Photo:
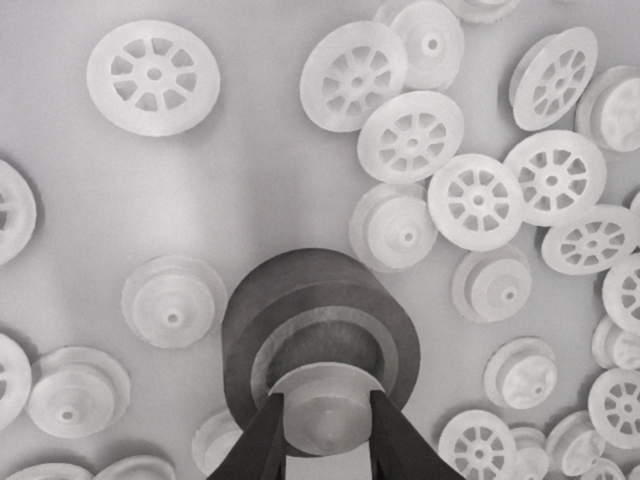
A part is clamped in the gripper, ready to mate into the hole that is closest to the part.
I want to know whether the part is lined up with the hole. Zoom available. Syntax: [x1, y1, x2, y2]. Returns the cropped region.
[230, 260, 450, 480]
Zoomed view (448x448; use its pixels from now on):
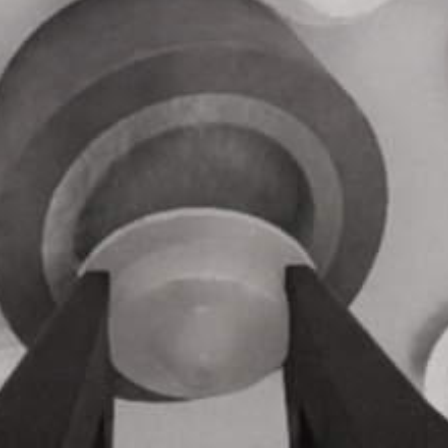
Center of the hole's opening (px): (197, 234)
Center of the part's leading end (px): (196, 288)
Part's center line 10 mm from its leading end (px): (199, 362)
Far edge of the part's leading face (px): (231, 360)
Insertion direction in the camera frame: [-0.22, -0.29, 0.93]
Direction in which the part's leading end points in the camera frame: [-0.02, -0.52, 0.85]
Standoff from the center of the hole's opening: 7.9 mm
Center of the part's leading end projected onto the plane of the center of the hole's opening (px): (182, 249)

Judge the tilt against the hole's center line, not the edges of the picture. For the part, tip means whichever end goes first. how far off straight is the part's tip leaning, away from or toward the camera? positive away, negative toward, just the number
-10.1°

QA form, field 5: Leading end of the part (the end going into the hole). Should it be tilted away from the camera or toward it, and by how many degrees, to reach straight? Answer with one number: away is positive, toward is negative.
10.1°

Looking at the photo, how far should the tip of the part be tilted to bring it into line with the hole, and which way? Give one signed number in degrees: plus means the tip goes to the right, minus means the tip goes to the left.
-14.8°

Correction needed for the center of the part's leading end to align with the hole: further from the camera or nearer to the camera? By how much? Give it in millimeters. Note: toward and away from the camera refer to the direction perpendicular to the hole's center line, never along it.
1.1 mm nearer

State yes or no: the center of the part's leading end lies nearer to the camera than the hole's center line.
No
